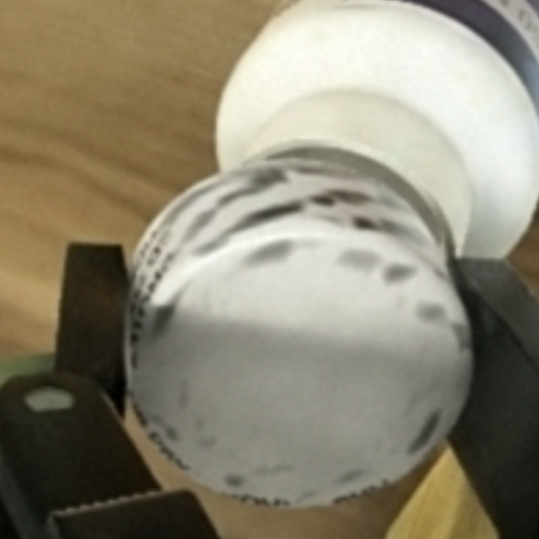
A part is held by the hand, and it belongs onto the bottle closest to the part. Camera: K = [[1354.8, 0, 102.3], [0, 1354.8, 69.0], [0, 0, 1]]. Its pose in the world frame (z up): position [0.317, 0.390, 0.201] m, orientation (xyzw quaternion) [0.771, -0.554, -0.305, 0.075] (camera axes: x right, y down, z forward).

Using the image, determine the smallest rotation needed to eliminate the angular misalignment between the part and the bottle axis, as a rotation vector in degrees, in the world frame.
[-21, -11, 0]
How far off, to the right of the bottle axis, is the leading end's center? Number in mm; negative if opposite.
-3.2
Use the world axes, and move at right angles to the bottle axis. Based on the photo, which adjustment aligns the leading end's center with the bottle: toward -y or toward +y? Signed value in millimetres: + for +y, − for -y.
-3.3
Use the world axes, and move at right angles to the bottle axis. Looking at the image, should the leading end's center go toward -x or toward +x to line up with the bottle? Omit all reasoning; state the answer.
+x
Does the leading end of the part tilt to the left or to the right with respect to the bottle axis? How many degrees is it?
20 deg left
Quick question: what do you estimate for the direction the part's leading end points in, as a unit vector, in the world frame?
[-0.18, 0.35, -0.92]
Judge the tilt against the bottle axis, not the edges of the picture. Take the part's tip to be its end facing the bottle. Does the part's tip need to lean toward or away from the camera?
It needs to lean toward the camera.
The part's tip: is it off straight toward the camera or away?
Away, by 12°.
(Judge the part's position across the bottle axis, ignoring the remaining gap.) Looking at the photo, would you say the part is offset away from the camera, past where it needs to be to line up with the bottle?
Yes
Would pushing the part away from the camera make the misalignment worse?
Yes
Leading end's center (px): (282, 291)
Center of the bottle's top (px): (333, 242)
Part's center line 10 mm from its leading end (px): (292, 339)
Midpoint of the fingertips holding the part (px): (276, 316)
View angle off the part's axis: 34 deg
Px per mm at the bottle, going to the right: 7.9
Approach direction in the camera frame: [0.39, -0.45, 0.80]
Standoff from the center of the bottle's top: 11.3 mm
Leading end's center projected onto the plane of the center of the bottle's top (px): (306, 240)
